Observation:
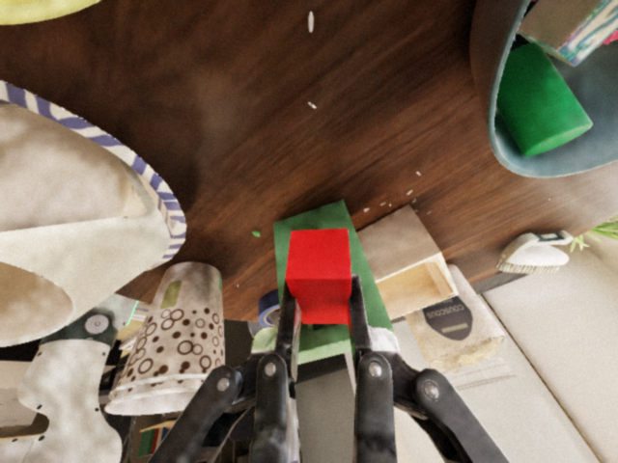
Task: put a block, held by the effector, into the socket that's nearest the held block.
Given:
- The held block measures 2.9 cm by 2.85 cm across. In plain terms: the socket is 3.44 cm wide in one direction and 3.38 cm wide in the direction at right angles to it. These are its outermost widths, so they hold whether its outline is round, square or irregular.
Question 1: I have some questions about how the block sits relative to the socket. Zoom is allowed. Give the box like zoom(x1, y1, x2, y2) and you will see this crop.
zoom(240, 240, 400, 400)
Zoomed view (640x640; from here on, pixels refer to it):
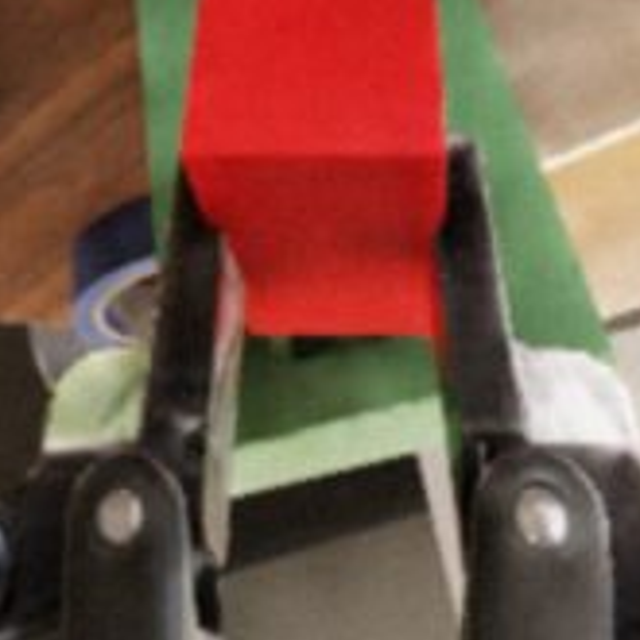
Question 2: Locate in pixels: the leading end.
[342, 248]
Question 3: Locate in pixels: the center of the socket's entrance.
[350, 244]
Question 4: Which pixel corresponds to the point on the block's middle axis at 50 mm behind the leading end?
[319, 88]
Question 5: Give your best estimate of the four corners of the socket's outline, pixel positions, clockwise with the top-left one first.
[246, 186], [419, 134], [473, 314], [273, 367]
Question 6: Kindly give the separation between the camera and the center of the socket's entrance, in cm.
17.0 cm
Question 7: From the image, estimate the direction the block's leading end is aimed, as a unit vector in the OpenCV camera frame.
[0.11, 0.64, 0.76]
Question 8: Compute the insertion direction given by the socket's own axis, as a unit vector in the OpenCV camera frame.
[0.30, 0.59, 0.75]
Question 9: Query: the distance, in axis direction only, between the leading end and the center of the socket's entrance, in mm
9 mm
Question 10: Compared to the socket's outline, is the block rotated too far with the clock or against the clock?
with
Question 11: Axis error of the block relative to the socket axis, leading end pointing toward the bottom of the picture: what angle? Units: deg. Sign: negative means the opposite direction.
1
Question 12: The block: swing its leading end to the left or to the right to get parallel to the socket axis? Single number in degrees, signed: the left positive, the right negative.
-11
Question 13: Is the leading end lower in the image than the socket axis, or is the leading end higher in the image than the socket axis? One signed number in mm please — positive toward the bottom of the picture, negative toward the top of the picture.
4
